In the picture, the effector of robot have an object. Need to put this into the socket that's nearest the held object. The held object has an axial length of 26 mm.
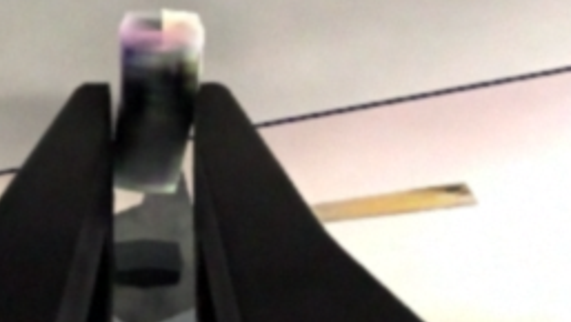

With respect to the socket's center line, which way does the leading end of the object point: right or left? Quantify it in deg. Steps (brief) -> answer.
Leading end at [144, 174]
20 mm back along its center line: [157, 67]
If it were straight, that would be at [137, 95]
The difference has a component of 22.5 px right
At about 10.83 px/mm, that's 22.5 / 10.83 = 2.1 mm
Its back end leans asin(2.1 / 20) = 6° that way, so its leading end points left
Answer: Left, 6 degrees

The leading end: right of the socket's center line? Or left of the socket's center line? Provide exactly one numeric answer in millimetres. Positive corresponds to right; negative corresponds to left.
0.9

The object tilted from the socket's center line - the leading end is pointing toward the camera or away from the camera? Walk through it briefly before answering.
Leading end at [144, 174]
20 mm back along its center line: [157, 67]
If it were straight, that would be at [137, 95]
The difference has a component of 27.3 px away from the camera
At about 9.85 px/mm, that's 27.3 / 9.85 = 2.8 mm
Its back end leans asin(2.8 / 20) = 8° that way, so its leading end points toward the camera
Answer: Toward

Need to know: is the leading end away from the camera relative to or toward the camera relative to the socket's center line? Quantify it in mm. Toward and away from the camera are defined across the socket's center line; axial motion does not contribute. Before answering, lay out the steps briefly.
Leading end at [144, 174], socket at [145, 263]
Gap along the axis ≈ 8.9 mm
Pushed straight in, it lands at [147, 202]
Its miss has a component of 60.6 px away from the camera
Scale that way ≈ 8.75 px/mm
Offset = 60.6 / 8.75 = 6.9 mm
Answer: Away, 6.9 mm
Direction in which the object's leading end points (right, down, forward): [-0.06, 0.63, 0.77]
